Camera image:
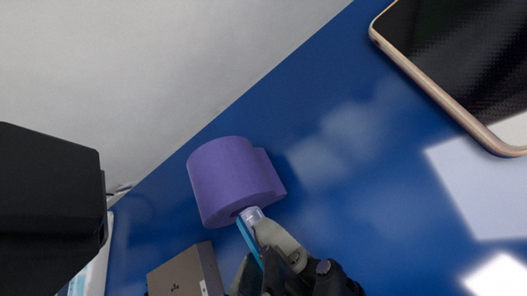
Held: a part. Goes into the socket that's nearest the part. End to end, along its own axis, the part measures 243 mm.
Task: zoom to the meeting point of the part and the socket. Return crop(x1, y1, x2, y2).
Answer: crop(200, 170, 300, 270)
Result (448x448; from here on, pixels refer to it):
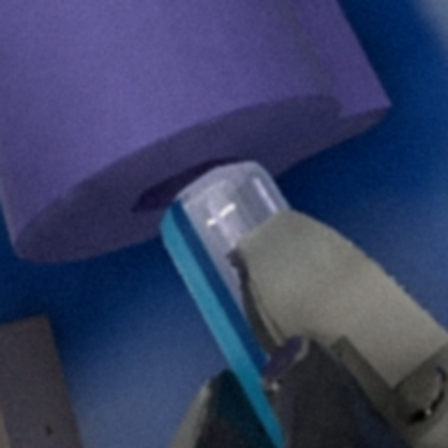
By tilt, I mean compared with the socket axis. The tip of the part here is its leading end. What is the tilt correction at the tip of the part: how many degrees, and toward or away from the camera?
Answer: 3° toward the camera
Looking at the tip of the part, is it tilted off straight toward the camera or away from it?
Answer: Away
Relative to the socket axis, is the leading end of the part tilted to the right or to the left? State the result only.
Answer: Left
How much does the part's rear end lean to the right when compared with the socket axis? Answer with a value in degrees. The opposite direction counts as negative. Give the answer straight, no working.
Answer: +8
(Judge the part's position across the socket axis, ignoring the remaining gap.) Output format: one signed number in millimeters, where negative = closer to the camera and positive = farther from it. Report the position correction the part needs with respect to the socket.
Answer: 9.8
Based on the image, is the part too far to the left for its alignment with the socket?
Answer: No
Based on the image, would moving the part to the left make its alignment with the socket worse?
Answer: No
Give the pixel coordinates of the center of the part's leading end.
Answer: (203, 185)
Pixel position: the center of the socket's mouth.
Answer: (188, 184)
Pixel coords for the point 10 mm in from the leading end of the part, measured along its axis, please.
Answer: (230, 230)
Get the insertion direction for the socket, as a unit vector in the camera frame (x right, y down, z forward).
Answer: [-0.41, -0.79, 0.46]
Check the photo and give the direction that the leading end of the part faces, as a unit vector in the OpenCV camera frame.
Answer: [-0.54, -0.70, 0.46]
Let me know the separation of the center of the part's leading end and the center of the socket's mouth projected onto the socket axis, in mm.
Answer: 3.7
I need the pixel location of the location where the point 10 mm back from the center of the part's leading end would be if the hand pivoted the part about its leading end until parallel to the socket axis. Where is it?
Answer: (223, 234)
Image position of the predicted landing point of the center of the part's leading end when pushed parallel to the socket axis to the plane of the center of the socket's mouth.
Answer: (196, 167)
